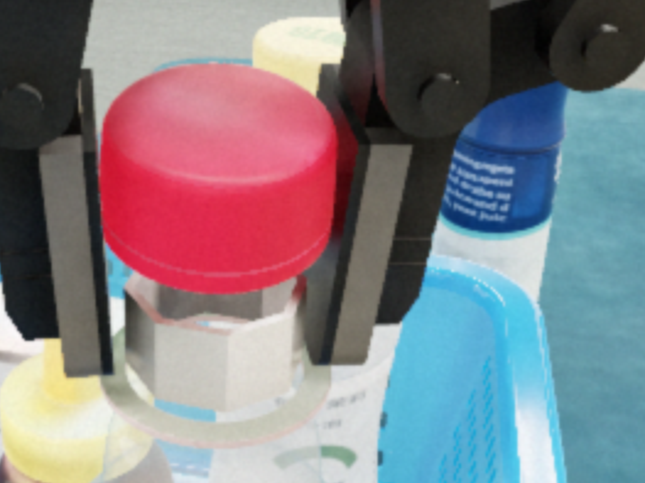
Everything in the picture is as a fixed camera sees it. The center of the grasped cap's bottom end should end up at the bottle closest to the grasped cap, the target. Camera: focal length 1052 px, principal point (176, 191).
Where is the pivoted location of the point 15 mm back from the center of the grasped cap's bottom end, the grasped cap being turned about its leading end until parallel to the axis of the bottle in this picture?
(216, 111)

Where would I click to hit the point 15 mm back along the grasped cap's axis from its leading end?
(219, 122)

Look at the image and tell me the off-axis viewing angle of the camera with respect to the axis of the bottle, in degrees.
58°

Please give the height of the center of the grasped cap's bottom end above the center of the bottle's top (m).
0.0102 m

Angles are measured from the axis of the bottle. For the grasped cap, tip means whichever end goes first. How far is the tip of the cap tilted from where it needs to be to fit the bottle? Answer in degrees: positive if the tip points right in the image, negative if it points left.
-2°

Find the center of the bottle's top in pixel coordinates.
(216, 282)

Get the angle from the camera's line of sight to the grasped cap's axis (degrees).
51°

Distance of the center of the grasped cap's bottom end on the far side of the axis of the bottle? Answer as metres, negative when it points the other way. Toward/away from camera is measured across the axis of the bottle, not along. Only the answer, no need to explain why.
0.0002

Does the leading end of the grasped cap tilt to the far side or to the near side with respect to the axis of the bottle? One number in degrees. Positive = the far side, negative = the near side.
10

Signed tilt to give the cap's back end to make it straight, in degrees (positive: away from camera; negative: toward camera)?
+10°

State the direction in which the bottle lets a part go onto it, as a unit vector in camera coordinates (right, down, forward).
[0.00, 0.89, 0.45]

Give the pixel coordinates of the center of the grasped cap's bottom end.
(214, 216)

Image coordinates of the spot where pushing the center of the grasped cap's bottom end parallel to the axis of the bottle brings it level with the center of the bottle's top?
(212, 282)

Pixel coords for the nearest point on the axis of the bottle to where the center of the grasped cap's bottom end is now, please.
(218, 217)

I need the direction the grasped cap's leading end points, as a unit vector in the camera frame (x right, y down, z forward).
[-0.02, 0.79, 0.61]
